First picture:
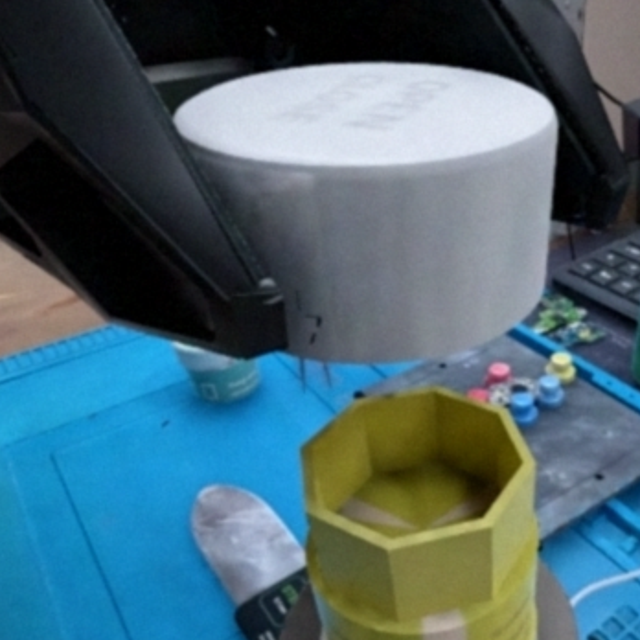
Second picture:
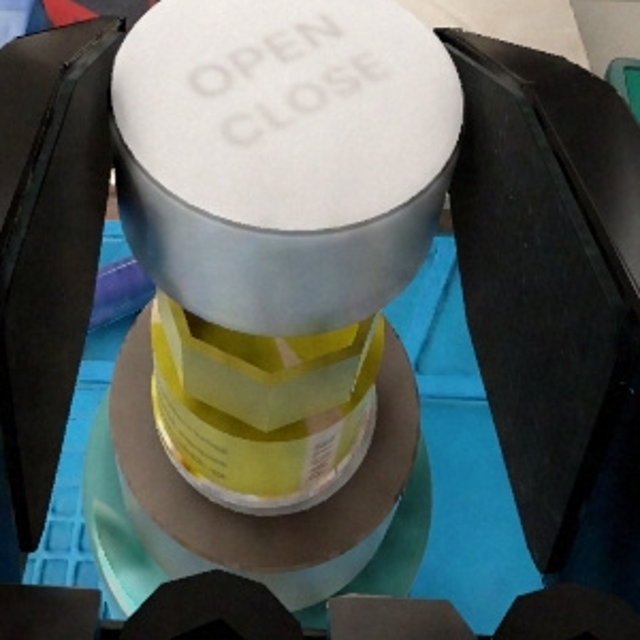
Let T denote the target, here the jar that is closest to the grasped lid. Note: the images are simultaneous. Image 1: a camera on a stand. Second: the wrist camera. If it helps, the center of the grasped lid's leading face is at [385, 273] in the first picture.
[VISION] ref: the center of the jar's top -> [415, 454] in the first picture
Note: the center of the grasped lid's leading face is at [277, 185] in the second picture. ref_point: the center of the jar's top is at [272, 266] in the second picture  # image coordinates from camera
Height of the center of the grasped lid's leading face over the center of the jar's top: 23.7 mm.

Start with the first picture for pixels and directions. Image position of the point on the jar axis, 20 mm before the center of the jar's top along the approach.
[402, 317]

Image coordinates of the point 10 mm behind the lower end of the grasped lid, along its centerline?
[377, 181]

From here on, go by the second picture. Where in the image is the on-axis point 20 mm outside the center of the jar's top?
[280, 177]

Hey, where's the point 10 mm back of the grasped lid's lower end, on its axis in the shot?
[282, 126]

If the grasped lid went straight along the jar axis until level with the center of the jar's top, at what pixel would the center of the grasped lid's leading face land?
[267, 293]

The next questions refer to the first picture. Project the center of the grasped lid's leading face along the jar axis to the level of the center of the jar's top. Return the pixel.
[404, 438]

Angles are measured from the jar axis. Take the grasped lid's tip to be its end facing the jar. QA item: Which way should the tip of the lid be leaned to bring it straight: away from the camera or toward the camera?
The tip should be leaned 2° toward the camera.

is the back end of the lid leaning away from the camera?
no

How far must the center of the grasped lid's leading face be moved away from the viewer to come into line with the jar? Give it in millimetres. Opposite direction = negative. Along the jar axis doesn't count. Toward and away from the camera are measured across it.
-3.5

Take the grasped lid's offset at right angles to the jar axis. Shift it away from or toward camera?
Toward

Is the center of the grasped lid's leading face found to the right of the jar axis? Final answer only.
no

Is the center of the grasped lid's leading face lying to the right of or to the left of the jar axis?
left

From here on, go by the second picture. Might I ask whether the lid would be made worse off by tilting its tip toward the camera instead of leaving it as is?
Yes

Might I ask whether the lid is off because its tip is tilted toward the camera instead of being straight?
Yes
